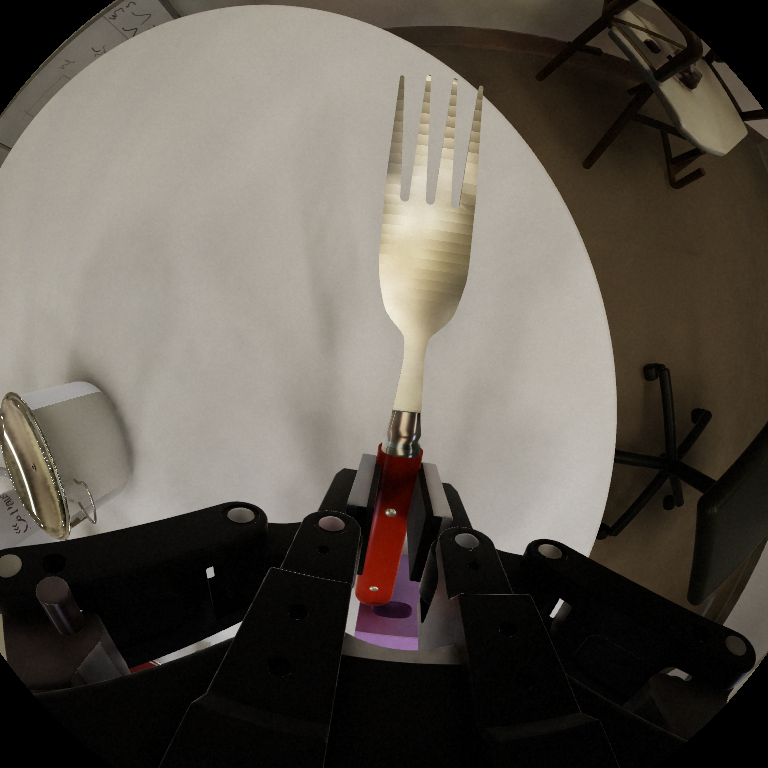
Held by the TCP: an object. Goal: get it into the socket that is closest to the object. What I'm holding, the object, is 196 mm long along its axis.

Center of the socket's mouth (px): (391, 609)
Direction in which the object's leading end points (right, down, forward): [-0.10, 0.93, 0.35]
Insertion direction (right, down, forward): [-0.12, 0.98, 0.17]
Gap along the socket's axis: 0.5 mm
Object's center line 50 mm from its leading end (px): (382, 536)
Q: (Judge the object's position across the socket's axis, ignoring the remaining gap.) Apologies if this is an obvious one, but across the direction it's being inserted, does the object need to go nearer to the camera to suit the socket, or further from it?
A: nearer
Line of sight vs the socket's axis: 41°
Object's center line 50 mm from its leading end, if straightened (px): (385, 522)
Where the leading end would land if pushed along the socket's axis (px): (372, 602)
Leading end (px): (372, 602)
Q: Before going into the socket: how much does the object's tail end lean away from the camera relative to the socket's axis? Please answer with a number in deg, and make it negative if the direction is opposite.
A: -11
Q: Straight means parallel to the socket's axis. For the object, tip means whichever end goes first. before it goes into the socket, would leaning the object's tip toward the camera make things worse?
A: no
